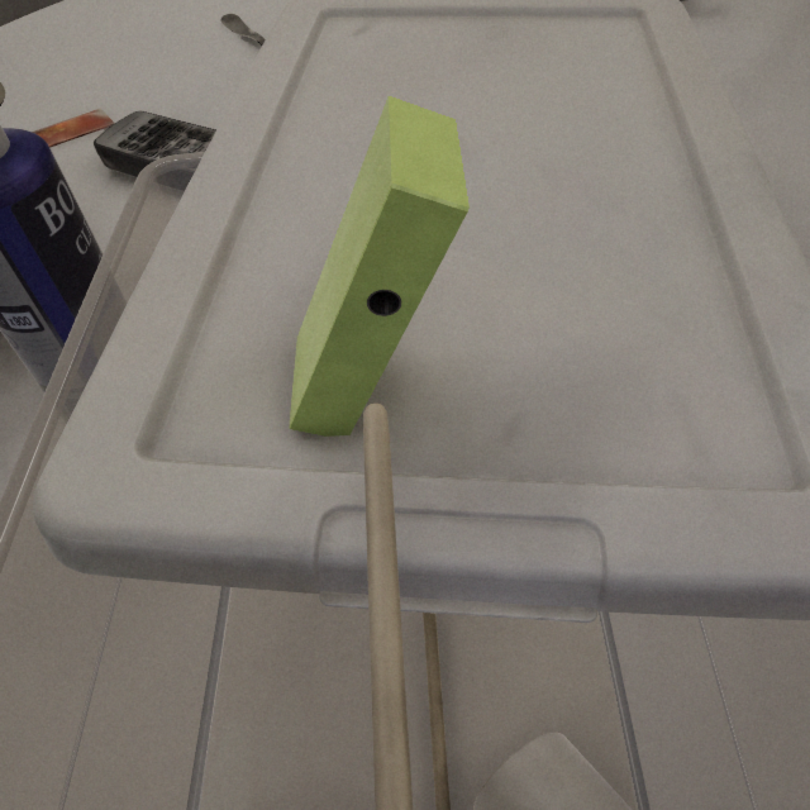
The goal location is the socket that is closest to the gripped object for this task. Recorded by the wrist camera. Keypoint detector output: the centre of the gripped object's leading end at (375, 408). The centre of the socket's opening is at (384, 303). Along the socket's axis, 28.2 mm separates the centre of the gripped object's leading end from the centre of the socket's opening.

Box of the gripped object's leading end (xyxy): [363, 401, 387, 415]
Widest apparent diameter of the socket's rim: 31 px
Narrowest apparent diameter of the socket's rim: 23 px
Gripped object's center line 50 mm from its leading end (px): (388, 700)
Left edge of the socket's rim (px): (368, 303)
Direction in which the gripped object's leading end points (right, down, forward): [-0.06, -0.80, 0.60]
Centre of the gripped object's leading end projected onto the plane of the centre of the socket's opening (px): (374, 302)
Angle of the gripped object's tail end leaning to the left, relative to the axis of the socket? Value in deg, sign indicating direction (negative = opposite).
-2
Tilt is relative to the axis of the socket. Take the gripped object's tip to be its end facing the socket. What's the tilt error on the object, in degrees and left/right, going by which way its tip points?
2° left
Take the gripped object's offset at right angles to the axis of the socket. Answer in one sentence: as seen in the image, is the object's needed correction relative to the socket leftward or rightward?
Its needed correction is rightward.
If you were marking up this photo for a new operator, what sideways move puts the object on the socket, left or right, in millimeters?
Right, 2.0 mm
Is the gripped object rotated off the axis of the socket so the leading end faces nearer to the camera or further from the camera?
Nearer
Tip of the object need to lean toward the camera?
No
